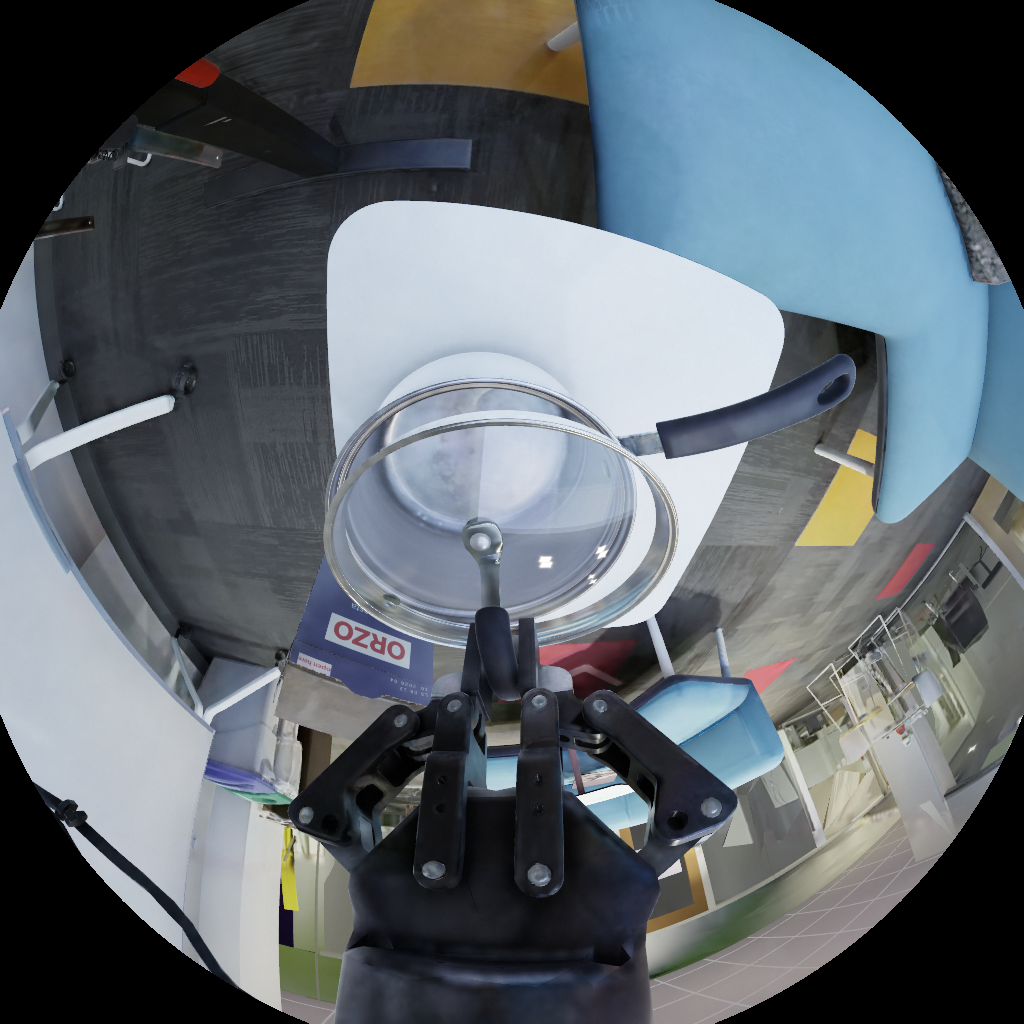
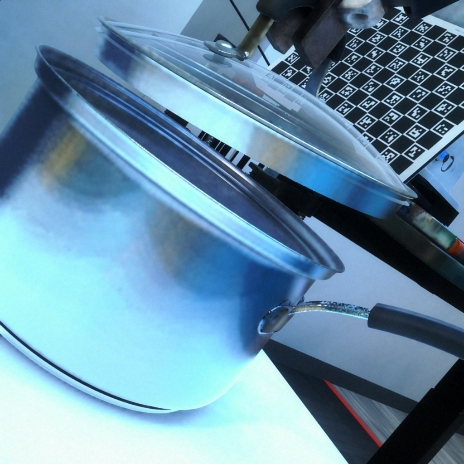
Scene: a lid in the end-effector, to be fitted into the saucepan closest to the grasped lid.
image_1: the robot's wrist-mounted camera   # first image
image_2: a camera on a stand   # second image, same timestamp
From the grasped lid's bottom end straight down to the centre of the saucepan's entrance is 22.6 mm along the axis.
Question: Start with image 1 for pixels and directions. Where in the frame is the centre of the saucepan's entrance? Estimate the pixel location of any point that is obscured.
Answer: (482, 534)
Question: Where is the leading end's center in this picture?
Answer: (501, 551)
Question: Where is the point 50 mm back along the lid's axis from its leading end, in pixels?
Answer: (504, 644)
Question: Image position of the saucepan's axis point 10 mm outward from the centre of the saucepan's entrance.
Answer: (483, 547)
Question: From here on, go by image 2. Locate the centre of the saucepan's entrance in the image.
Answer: (198, 157)
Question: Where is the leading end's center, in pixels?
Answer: (245, 133)
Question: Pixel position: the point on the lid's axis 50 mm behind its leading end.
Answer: (298, 38)
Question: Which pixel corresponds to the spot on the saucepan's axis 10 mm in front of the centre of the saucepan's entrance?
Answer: (210, 140)
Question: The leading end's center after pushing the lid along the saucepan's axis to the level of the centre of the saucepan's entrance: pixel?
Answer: (217, 171)
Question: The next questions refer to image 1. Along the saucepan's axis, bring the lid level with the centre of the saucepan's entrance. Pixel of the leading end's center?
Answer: (498, 523)
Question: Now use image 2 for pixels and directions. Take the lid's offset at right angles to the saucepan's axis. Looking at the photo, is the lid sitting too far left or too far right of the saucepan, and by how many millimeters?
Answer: Too far right, 11.8 mm
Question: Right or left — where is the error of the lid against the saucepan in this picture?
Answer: Right
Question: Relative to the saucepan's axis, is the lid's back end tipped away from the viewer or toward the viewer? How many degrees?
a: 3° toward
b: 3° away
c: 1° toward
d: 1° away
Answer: a
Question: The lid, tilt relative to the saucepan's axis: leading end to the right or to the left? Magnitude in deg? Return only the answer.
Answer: right, 7°
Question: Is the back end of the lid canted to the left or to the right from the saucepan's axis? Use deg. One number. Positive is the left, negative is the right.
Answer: 7
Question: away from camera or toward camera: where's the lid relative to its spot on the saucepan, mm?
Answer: toward camera, 1.3 mm
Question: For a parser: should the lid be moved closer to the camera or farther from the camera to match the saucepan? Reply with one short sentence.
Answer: It should be moved farther from the camera.
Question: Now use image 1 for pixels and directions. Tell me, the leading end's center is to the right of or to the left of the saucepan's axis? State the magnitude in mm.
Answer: right, 9.2 mm
